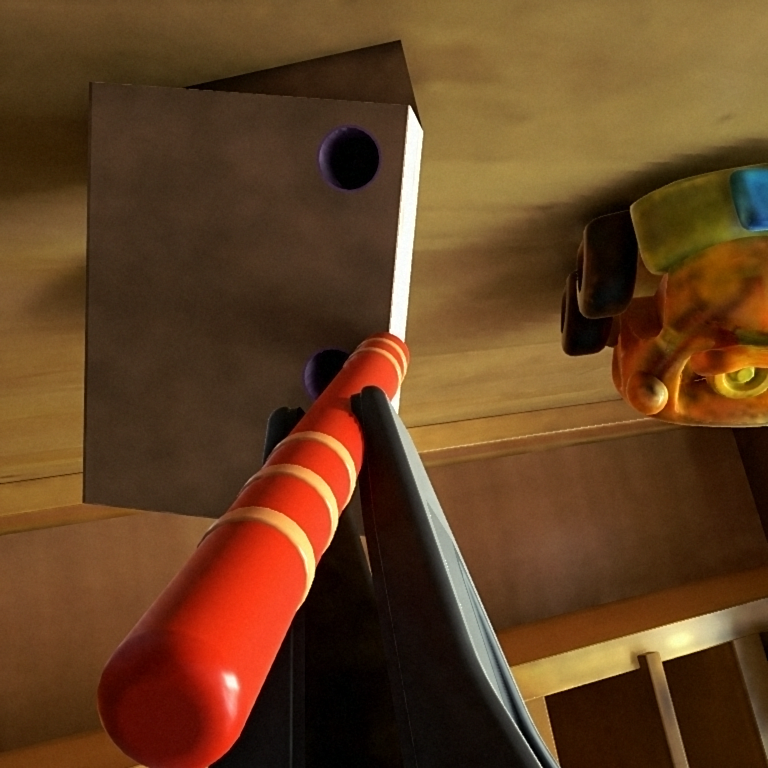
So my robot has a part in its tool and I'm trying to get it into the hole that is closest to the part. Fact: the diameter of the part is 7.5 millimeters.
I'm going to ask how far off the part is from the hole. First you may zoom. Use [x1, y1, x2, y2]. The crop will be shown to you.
[230, 190, 520, 480]
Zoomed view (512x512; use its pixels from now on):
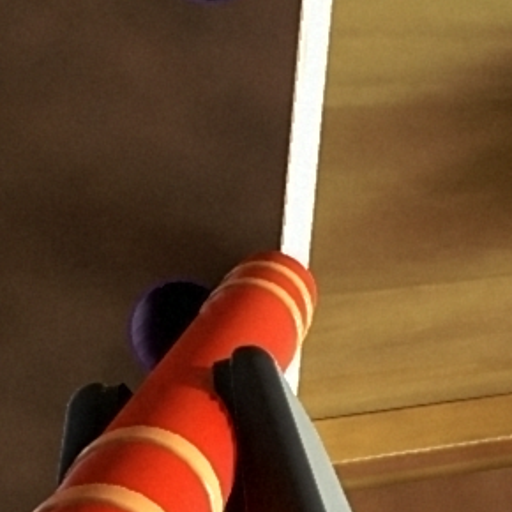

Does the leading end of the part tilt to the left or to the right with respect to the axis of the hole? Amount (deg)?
1° right

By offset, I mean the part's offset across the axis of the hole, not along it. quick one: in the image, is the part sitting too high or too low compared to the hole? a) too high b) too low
a

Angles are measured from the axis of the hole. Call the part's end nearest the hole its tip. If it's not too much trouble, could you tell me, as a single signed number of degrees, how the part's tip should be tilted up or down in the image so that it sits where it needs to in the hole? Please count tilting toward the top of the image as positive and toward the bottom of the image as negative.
-3°

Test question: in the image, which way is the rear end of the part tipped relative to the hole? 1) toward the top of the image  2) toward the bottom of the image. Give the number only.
2

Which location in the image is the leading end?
(273, 291)

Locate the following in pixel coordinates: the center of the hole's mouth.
(181, 331)

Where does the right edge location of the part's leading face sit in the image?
(318, 292)

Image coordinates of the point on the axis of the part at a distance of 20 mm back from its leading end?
(237, 349)

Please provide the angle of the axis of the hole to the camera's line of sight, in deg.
14

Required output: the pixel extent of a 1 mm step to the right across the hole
11.9

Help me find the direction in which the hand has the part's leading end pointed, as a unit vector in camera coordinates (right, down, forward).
[0.12, -0.23, 0.97]

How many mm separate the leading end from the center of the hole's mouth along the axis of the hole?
Hard to tell from nearly end-on: probably 0 to 7 mm. A side view would help.

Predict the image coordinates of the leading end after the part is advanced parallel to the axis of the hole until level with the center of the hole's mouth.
(276, 287)

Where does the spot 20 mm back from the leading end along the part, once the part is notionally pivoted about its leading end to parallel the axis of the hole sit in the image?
(244, 335)

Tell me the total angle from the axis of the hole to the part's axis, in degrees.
3
